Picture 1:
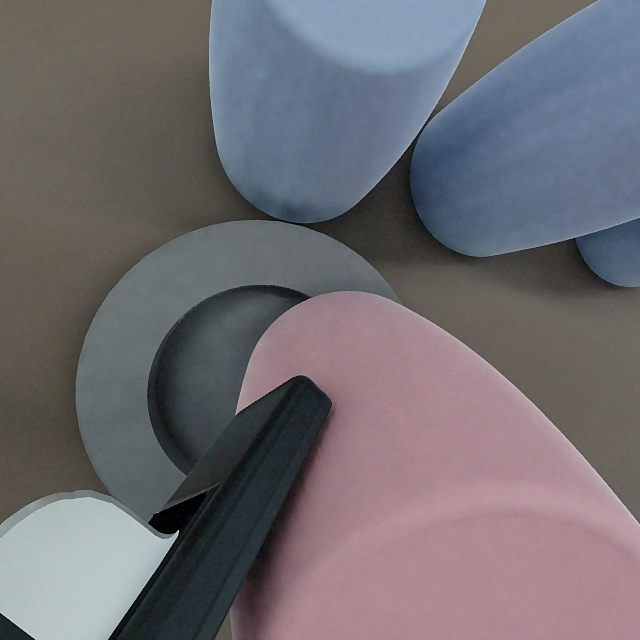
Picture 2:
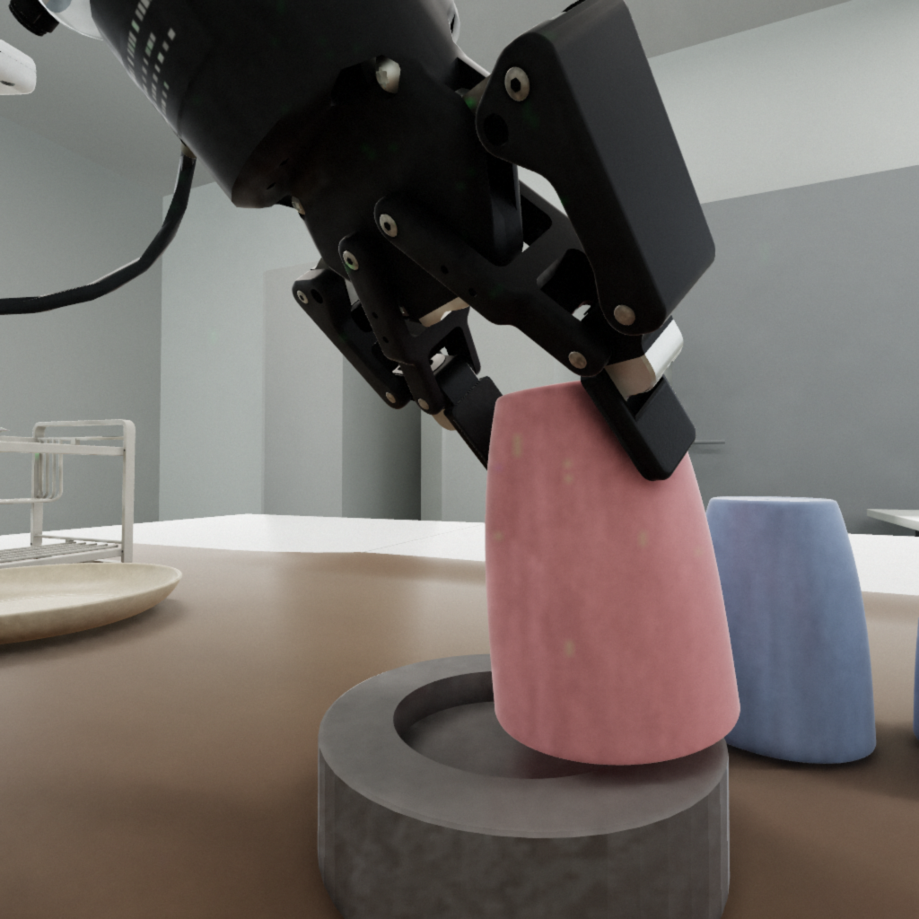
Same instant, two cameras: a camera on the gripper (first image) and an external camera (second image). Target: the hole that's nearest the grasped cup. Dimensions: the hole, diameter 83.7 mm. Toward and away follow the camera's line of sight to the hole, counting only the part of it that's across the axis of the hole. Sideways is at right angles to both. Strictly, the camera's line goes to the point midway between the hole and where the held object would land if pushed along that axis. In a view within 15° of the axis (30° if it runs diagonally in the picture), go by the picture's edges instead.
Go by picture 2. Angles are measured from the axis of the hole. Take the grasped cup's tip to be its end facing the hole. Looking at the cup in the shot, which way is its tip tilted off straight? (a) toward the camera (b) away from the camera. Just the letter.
b
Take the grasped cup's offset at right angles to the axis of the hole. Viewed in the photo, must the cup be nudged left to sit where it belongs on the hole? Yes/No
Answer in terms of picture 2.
Yes
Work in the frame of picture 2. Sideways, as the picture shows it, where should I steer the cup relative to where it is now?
Further left
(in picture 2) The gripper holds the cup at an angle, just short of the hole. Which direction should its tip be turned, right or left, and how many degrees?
Left, 6 degrees
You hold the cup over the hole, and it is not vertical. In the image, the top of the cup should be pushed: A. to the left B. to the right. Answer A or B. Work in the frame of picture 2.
B
